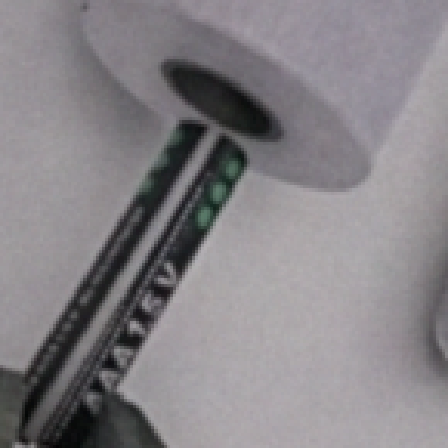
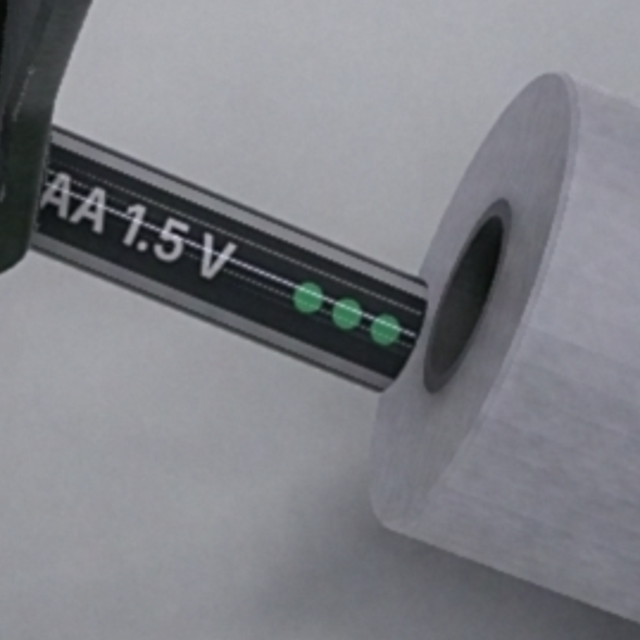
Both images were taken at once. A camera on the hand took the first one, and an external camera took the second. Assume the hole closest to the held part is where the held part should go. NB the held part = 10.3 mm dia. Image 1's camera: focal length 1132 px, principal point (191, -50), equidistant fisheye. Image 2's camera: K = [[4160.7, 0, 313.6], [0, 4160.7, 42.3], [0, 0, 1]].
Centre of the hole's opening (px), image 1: (220, 101)
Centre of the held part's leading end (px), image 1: (214, 140)
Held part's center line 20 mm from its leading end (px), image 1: (134, 275)
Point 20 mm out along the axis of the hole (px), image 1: (134, 239)
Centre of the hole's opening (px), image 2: (466, 295)
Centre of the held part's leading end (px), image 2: (405, 338)
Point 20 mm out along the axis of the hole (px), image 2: (244, 209)
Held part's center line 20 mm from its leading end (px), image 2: (187, 248)
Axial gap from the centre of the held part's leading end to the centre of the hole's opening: 3.0 mm
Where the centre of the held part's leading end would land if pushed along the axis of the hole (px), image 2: (438, 351)
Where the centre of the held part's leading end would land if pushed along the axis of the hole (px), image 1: (226, 121)

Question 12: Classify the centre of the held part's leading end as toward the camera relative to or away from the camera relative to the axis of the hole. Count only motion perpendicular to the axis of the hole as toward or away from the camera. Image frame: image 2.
Away

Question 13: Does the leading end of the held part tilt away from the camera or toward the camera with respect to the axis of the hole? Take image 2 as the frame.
Away

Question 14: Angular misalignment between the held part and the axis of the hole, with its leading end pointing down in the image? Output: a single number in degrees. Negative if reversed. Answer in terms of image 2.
1

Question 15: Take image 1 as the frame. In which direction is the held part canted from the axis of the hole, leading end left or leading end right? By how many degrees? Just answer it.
1 degree left

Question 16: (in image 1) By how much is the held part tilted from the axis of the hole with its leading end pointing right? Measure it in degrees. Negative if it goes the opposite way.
-1
